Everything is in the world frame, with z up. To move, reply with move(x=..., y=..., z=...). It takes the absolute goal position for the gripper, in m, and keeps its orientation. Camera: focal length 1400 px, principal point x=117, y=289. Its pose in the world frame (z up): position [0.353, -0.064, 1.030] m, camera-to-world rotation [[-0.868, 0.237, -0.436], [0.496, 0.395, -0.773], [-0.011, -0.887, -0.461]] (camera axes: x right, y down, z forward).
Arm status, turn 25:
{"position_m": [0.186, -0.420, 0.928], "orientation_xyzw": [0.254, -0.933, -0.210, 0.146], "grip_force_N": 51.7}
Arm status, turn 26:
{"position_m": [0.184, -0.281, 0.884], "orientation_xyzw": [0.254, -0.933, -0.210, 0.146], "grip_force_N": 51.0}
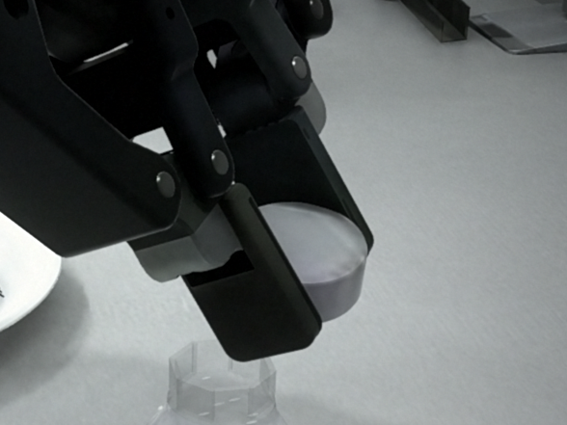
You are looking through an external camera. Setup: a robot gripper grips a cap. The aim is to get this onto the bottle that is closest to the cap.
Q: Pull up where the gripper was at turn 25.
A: [0.186, -0.420, 0.928]
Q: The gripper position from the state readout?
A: [0.184, -0.281, 0.884]
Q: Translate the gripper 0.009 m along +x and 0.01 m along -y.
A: move(x=0.193, y=-0.291, z=0.884)
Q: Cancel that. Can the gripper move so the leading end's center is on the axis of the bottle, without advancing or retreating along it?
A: move(x=0.198, y=-0.287, z=0.884)
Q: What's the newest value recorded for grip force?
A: 51.0 N
